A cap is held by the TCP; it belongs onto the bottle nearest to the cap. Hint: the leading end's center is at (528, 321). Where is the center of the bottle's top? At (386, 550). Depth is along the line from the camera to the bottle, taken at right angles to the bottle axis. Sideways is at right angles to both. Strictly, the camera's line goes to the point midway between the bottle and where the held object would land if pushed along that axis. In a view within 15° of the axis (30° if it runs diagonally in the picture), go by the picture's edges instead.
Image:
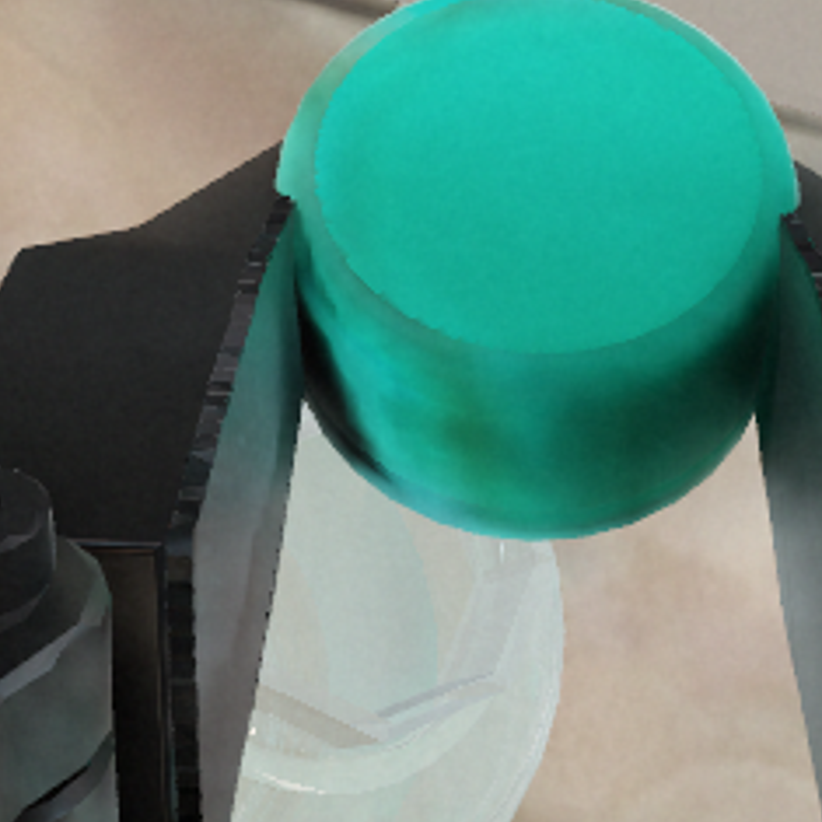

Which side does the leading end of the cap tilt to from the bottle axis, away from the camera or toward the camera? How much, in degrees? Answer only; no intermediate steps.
6° away
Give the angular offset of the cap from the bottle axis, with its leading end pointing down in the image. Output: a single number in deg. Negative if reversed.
24
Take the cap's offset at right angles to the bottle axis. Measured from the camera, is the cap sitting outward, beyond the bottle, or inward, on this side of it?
Outward
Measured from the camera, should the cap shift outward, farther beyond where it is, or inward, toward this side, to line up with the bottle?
Inward
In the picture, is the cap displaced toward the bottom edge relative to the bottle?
No
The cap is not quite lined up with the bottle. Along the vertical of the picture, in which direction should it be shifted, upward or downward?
Downward
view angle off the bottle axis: 18°
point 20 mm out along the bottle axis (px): (475, 509)
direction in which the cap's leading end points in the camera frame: [0.03, 0.64, 0.77]
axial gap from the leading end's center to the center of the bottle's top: 20.1 mm
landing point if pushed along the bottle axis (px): (435, 384)
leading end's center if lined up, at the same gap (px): (476, 509)
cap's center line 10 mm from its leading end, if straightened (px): (584, 283)
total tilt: 25°
